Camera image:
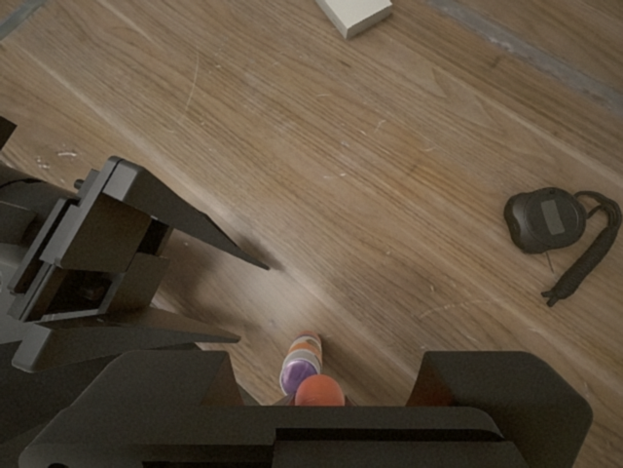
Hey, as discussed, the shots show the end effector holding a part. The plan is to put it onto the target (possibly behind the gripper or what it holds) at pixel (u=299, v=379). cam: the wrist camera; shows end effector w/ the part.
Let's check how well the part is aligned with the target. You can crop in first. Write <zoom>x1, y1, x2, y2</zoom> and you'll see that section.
<zoom>230, 318, 380, 468</zoom>
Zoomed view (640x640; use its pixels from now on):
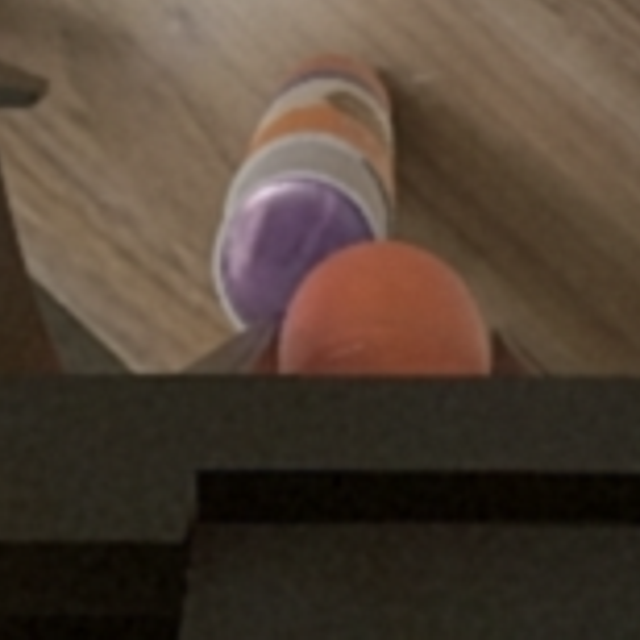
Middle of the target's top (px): (299, 263)
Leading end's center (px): (383, 347)
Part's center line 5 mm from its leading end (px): (383, 366)
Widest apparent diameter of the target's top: 187 px
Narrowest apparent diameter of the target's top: 172 px
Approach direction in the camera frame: [0.03, 0.18, 0.98]
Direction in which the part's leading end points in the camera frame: [0.02, 0.10, 0.99]
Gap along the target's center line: 10 mm
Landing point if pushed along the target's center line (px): (383, 318)
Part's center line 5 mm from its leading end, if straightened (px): (383, 363)
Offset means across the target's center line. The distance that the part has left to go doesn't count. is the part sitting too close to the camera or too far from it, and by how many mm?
too far from the camera, 6 mm
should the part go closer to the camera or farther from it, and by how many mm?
closer to the camera, 6 mm
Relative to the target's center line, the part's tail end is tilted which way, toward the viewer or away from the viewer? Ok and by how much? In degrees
Away, 4 deg
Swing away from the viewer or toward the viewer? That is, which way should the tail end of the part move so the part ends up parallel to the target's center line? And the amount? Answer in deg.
Toward, 4 deg
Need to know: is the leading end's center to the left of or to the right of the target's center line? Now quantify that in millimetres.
Right, 13 mm
